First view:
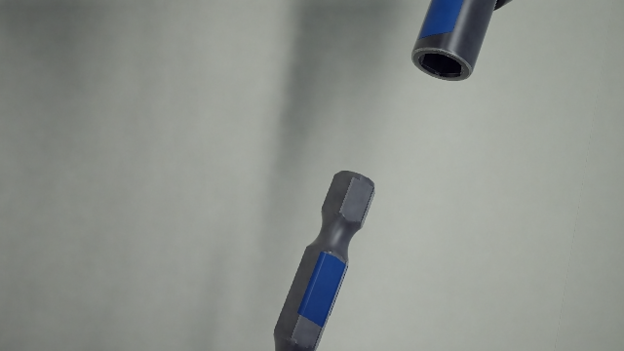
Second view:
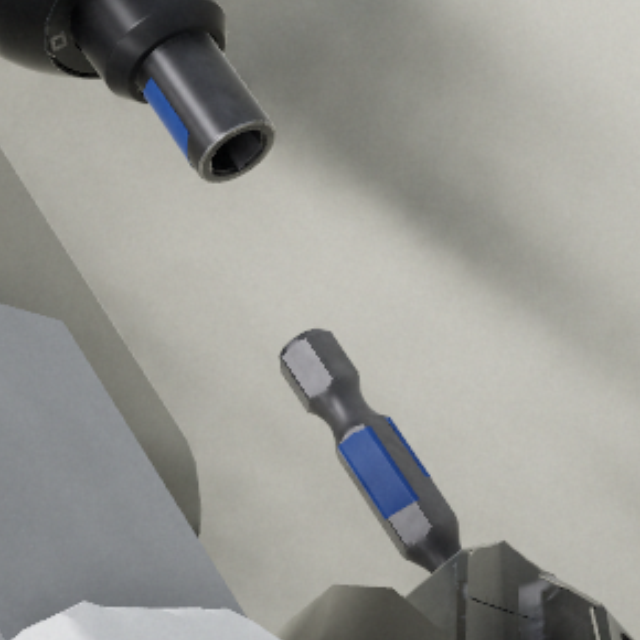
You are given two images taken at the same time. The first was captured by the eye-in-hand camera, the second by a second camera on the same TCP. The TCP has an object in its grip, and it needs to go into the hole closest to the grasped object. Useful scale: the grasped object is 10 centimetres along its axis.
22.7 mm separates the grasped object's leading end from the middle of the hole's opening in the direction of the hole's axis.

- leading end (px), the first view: (357, 177)
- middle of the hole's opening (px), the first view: (440, 65)
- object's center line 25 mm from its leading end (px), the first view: (296, 336)
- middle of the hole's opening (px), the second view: (238, 153)
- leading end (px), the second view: (300, 343)
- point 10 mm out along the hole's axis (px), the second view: (283, 217)
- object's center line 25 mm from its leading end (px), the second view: (427, 533)
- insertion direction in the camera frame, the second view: [-0.53, -0.72, 0.45]
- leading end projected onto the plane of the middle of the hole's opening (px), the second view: (198, 191)
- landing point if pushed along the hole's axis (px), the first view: (405, 47)

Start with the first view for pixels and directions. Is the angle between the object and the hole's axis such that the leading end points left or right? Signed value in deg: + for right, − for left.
1

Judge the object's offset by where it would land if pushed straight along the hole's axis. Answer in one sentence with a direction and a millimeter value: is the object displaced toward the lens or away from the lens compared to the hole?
It is displaced 2.0 mm toward the lens.

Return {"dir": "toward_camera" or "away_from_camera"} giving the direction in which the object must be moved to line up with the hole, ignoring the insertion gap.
{"dir": "away_from_camera"}
